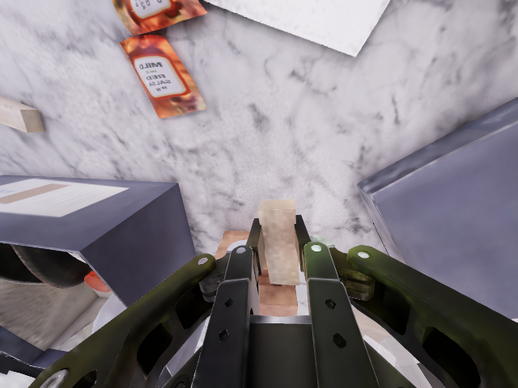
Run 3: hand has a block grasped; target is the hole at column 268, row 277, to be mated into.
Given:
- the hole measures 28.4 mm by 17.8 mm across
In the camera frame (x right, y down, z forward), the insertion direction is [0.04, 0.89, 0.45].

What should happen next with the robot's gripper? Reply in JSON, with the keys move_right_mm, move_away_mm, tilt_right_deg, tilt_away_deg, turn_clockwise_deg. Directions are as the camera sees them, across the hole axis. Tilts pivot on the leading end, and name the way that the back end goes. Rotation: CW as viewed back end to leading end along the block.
{"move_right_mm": -16.0, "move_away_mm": 14.1, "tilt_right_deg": 7, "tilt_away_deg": -2, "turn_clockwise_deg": -5}

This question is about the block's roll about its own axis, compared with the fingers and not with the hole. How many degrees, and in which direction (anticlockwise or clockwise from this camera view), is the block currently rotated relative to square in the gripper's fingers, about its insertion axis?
5°, clockwise

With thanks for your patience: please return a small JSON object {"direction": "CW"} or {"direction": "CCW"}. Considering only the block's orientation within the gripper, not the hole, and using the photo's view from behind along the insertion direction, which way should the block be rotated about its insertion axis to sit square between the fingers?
{"direction": "CCW"}
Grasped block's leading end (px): [284, 277]
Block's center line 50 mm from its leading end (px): [279, 233]
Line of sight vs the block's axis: 37°
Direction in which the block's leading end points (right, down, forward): [0.15, 0.90, 0.41]
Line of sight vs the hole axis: 34°
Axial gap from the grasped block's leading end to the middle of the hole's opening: 22.7 mm
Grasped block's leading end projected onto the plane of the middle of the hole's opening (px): [284, 292]
